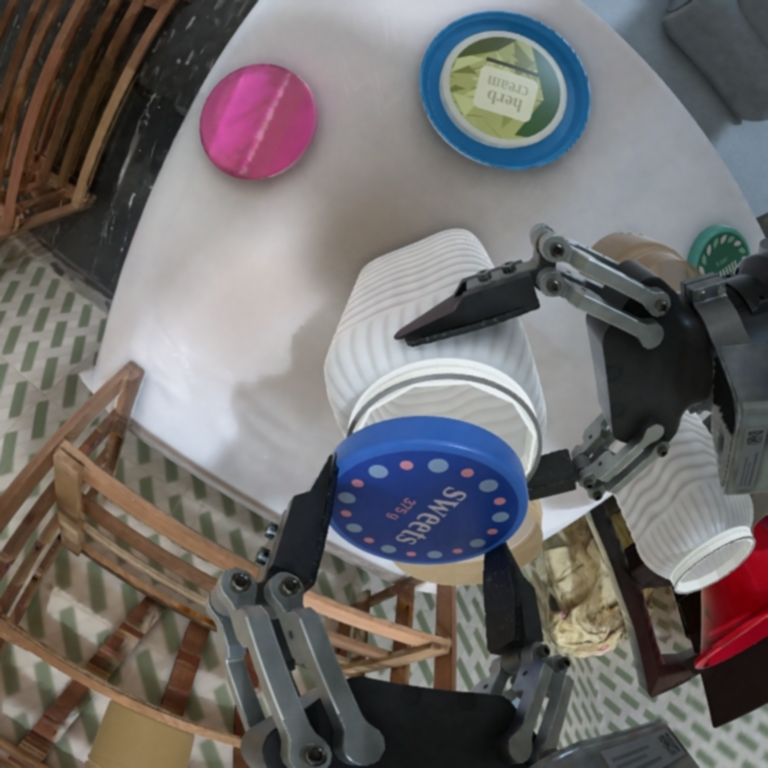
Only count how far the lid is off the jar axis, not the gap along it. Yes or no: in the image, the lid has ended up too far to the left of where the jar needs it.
Yes
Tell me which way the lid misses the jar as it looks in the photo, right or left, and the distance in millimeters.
Left, 9 millimeters
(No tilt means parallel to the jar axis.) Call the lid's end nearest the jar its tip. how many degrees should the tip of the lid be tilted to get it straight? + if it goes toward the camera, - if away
-2°
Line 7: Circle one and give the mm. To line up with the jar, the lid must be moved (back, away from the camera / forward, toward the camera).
Forward, toward the camera, 12 mm
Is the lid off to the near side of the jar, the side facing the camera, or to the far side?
far
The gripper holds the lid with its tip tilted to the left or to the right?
The tip is tilted to the right.
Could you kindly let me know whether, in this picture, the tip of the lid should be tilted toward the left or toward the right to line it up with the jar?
The tip should be tilted toward the left.
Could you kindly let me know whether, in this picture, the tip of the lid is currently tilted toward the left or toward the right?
The tip is tilted toward the right.
